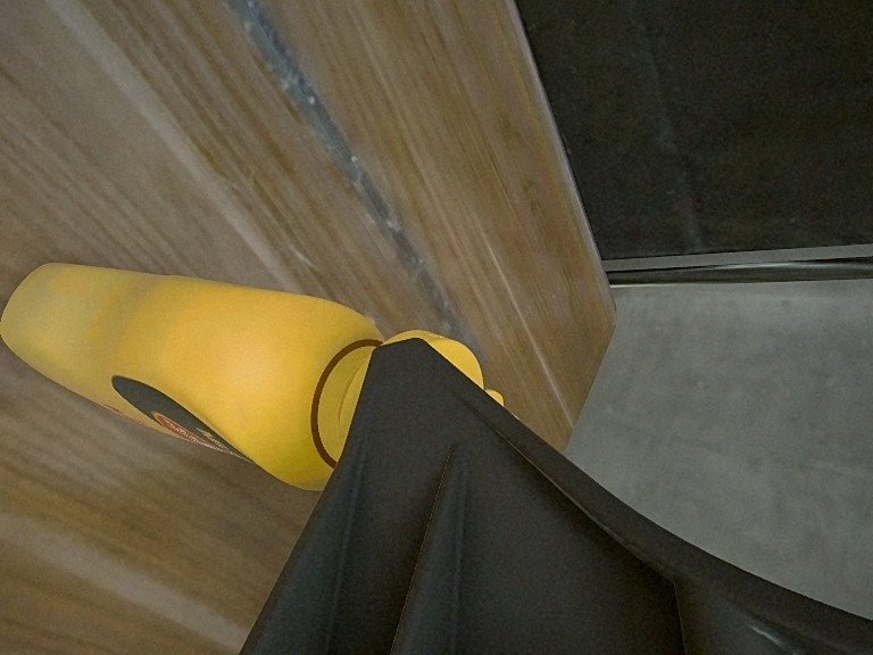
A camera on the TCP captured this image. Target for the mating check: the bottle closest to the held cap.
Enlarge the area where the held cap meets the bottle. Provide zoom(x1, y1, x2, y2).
zoom(230, 190, 570, 530)
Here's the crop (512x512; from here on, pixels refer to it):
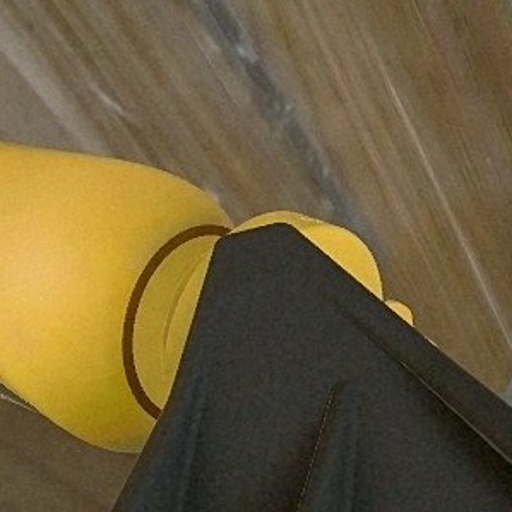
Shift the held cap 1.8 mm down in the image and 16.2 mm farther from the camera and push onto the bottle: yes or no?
No. Tilt the held cap's back end 9° up in the image, pivoting on its leading end. Then make that move, and guide it straight on.
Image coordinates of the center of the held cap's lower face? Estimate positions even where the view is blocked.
(260, 329)
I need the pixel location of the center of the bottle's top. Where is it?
(231, 332)
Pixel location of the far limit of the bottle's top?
(286, 345)
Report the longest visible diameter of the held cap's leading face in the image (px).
249 px
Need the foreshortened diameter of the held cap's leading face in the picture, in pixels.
158 px
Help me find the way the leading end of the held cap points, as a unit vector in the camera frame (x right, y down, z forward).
[-0.73, -0.24, 0.64]
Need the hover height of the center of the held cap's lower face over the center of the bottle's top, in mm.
20.2 mm
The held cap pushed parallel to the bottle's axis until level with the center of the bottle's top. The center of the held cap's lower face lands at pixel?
(175, 309)
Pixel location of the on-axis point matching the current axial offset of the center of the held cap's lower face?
(313, 353)
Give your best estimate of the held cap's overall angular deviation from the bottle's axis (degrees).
9°
